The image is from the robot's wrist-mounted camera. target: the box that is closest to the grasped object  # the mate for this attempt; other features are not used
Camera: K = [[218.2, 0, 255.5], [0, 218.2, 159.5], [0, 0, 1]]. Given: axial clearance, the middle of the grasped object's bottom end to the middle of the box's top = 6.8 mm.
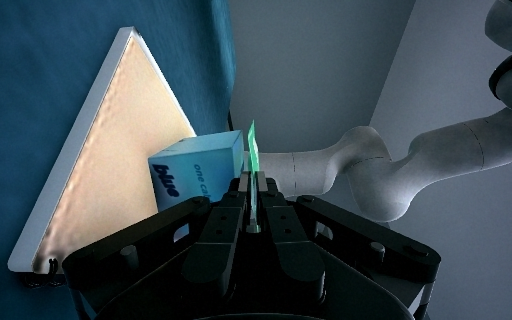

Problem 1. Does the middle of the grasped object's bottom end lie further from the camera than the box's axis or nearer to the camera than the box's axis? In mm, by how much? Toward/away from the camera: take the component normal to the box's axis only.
Hard to tell from this view: probably between 21 mm nearer and 8 mm further. A closer look or another angle would help.
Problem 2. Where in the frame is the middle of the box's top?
(241, 175)
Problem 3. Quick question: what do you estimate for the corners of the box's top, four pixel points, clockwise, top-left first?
(242, 129), (248, 194), (240, 234), (231, 145)
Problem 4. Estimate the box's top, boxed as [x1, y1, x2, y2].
[231, 129, 248, 234]
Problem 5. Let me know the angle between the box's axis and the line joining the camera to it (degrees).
83
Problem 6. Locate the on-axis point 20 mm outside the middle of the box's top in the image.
(263, 174)
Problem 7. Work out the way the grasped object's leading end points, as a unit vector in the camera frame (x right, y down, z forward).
[-1.00, 0.06, 0.05]
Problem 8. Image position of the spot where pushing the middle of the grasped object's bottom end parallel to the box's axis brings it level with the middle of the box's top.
(241, 175)
